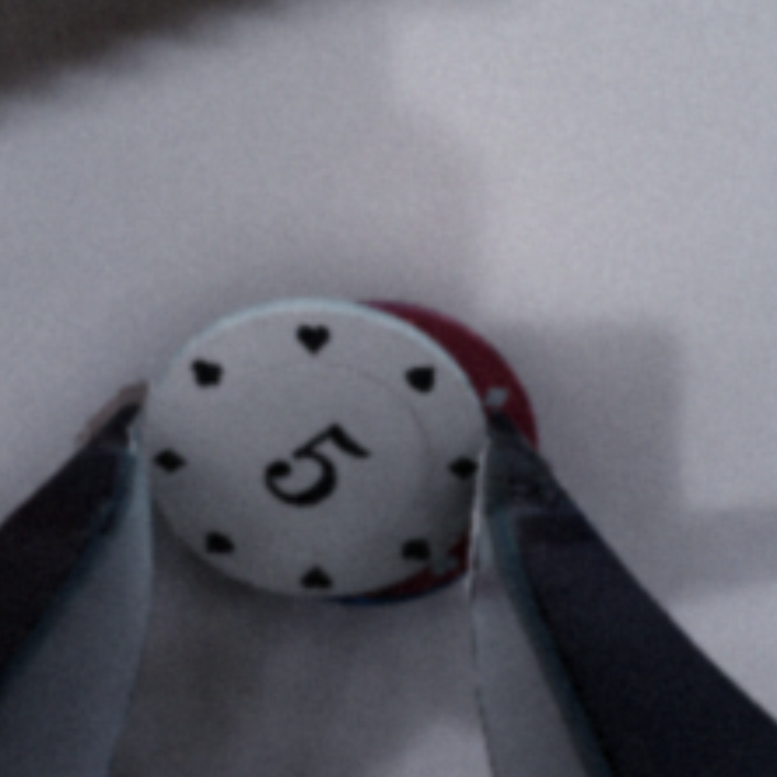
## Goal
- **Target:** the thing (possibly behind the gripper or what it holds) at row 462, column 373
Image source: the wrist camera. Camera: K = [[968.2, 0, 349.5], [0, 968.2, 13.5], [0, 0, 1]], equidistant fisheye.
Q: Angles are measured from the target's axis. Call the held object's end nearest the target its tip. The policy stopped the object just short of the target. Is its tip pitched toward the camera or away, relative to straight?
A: Its tip is pitched toward the camera.
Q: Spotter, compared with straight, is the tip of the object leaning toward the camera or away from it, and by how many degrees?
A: Toward the camera, 6.9°
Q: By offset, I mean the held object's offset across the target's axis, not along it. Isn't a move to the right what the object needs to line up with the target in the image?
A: Yes
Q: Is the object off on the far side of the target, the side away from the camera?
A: No
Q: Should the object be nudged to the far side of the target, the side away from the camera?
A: Yes
